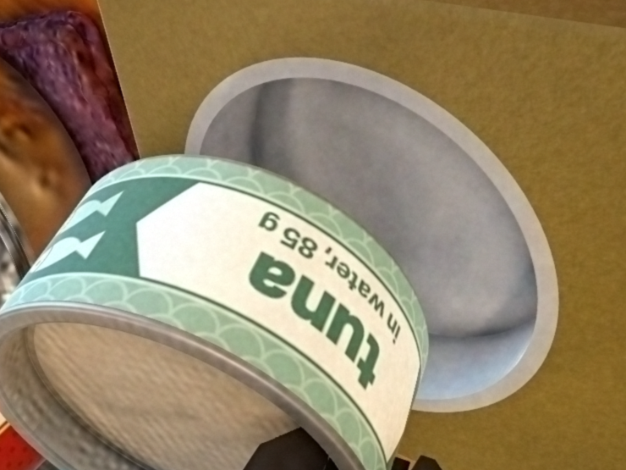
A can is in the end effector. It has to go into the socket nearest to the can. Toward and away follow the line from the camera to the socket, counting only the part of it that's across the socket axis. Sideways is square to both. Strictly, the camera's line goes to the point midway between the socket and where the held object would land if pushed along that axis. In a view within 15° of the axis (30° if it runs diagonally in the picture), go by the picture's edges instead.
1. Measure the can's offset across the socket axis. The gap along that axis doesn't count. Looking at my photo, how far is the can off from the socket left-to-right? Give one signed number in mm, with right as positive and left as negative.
-8.1 mm
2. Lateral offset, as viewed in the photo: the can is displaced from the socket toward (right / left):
Left
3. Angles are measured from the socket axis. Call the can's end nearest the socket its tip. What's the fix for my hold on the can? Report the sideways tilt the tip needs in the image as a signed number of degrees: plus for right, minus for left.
13°
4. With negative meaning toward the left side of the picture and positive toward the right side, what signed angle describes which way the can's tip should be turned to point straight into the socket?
+13°
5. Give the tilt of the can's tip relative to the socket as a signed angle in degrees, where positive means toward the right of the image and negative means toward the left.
-13°
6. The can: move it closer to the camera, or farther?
Closer
